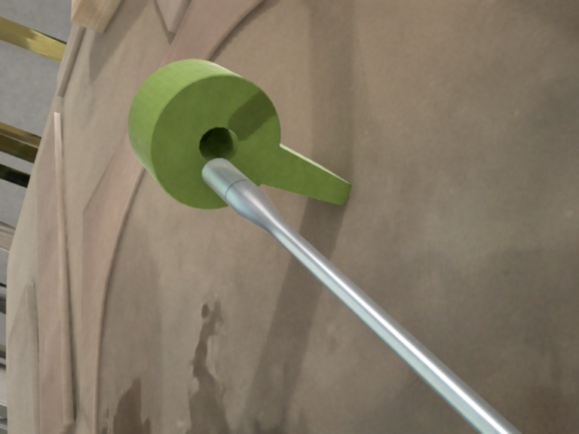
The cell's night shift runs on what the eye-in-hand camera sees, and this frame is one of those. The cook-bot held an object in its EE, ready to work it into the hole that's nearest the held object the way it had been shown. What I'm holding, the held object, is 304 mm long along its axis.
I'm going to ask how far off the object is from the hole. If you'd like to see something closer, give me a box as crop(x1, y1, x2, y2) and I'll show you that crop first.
crop(130, 70, 290, 230)
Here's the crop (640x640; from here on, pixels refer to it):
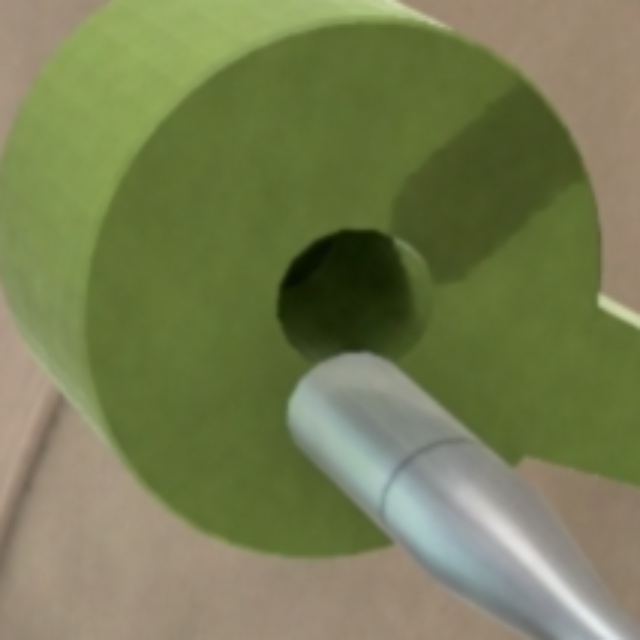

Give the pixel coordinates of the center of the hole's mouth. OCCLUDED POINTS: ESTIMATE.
[357, 301]

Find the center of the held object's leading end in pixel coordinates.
[347, 407]

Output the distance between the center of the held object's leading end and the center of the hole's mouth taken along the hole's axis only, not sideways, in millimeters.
14 mm

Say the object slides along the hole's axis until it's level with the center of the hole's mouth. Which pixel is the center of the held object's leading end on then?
[301, 365]

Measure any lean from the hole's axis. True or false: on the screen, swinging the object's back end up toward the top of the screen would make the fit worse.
False

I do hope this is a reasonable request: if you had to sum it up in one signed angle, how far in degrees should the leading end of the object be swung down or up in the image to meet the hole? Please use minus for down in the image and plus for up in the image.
-8.0°

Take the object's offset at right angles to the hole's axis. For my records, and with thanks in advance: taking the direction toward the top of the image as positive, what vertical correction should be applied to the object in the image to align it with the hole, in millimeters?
+6 mm

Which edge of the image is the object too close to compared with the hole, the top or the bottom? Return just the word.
bottom

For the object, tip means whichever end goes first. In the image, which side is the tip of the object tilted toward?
Left

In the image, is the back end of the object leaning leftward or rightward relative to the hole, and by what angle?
Rightward, 6.5°
